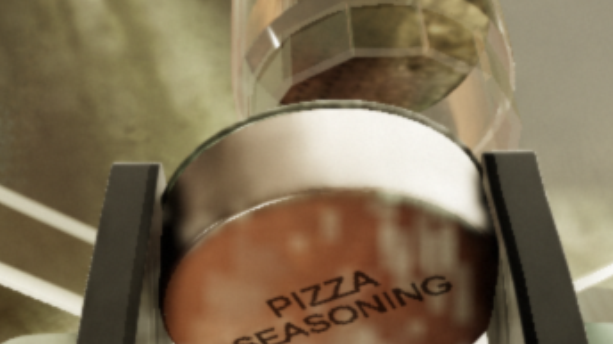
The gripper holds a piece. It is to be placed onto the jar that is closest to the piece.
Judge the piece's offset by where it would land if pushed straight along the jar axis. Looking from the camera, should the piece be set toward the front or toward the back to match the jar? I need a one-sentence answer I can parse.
It should be set toward the front.
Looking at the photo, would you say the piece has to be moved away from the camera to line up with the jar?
No
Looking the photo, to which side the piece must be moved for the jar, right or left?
Right
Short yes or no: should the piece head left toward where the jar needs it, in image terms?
No
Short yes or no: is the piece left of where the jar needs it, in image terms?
Yes
